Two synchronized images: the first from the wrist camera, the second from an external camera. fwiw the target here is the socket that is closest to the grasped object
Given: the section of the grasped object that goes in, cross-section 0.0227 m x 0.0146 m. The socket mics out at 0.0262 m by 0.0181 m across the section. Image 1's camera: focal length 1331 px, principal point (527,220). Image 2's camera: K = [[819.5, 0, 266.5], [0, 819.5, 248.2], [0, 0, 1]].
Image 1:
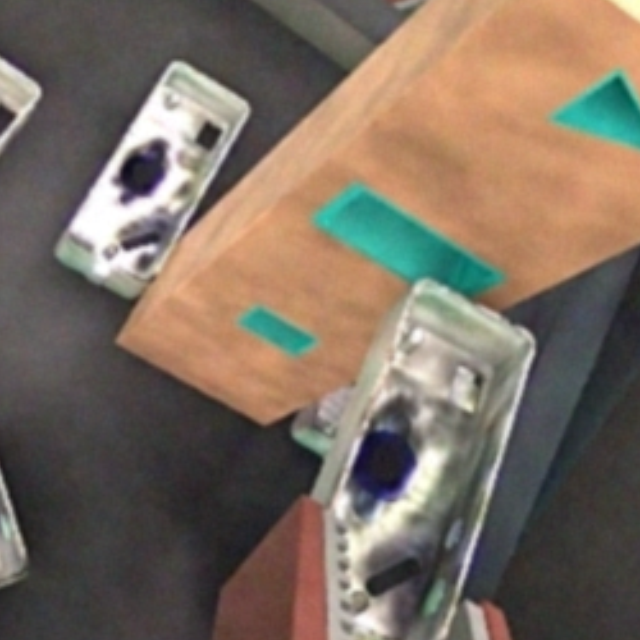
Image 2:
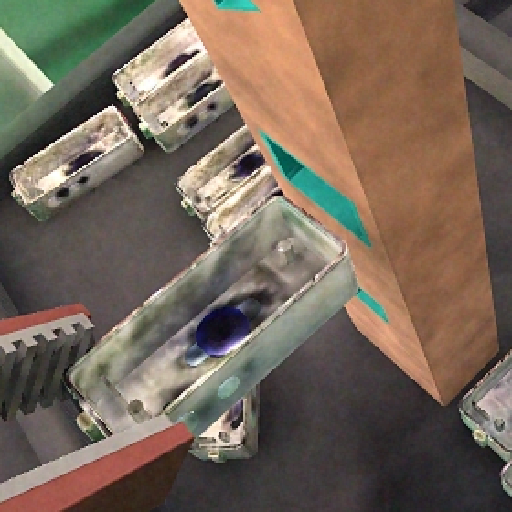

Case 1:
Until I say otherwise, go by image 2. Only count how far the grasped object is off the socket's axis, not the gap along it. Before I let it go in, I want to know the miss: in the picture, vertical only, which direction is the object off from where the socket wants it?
Down

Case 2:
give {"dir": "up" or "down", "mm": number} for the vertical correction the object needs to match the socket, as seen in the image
{"dir": "up", "mm": 8.3}

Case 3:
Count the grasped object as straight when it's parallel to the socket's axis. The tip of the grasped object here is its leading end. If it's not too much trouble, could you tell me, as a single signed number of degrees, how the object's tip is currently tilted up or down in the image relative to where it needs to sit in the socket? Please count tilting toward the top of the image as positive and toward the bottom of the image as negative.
-3°

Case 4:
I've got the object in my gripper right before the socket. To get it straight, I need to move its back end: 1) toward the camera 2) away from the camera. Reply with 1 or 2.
2

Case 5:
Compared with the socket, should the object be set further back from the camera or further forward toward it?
Further back

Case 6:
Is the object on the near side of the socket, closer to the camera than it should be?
Yes
